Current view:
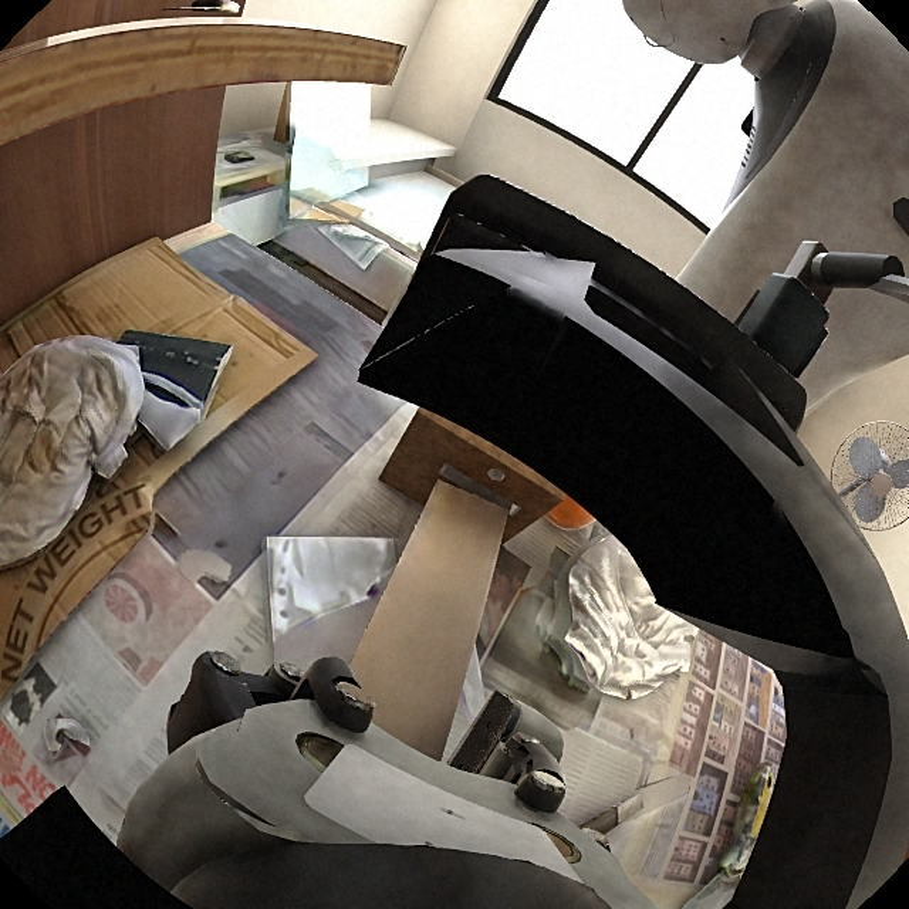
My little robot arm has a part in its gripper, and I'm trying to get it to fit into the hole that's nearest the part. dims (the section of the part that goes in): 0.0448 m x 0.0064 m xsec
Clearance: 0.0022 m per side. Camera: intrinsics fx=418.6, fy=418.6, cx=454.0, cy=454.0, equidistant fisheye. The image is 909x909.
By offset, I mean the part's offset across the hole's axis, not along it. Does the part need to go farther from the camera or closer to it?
Farther from the camera, by 2.7 mm.
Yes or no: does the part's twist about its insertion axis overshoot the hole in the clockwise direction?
No
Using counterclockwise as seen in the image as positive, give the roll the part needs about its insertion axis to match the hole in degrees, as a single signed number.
-9
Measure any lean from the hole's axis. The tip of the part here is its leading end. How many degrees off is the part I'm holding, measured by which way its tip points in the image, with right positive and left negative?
-2°
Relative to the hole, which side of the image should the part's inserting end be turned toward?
Right
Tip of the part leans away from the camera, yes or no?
Yes
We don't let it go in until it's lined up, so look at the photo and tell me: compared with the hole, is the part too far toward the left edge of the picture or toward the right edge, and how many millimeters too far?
Toward the left edge, 2.7 mm
